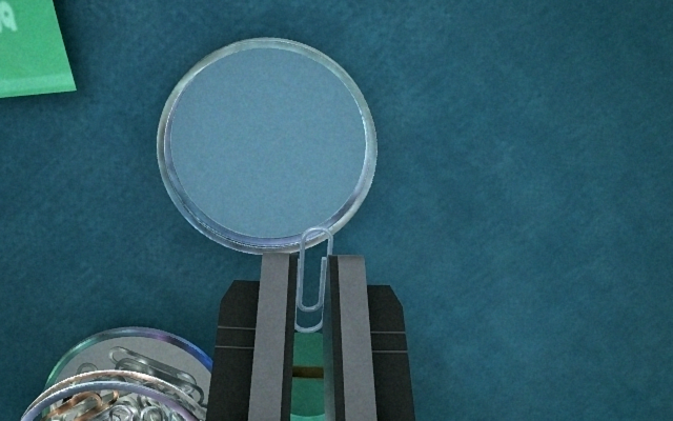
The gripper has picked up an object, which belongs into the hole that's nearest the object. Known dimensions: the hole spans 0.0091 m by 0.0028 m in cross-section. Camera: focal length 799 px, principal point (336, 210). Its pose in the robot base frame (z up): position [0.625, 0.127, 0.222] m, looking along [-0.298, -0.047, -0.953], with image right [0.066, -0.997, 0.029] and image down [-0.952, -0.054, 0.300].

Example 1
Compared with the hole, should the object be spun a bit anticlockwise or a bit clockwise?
clockwise

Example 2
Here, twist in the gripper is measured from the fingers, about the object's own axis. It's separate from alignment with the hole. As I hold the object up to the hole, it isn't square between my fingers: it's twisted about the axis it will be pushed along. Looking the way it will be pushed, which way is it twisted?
Counterclockwise

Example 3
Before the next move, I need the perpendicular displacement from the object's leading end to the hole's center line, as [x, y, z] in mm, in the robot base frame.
[2.9, -0.8, -4.3]

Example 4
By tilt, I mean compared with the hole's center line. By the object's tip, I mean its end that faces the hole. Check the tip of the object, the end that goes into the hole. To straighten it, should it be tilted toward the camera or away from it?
Away from it

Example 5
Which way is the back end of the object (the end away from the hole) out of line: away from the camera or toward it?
Away from the camera

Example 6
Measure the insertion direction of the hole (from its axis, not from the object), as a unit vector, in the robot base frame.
[-0.83, 0.00, -0.55]

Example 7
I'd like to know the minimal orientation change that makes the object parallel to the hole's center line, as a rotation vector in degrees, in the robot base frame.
[0, -14, 0]

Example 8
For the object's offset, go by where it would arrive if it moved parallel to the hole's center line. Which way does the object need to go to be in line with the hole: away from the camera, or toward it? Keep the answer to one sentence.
It needs to go away from the camera.

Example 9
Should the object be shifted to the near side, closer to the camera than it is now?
No
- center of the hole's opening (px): (307, 372)
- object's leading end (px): (308, 332)
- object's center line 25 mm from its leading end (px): (314, 238)
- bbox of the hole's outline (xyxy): [288, 366, 326, 378]
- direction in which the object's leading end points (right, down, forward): [-0.07, 0.80, 0.60]
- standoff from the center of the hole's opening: 27.6 mm
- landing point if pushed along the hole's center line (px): (303, 392)
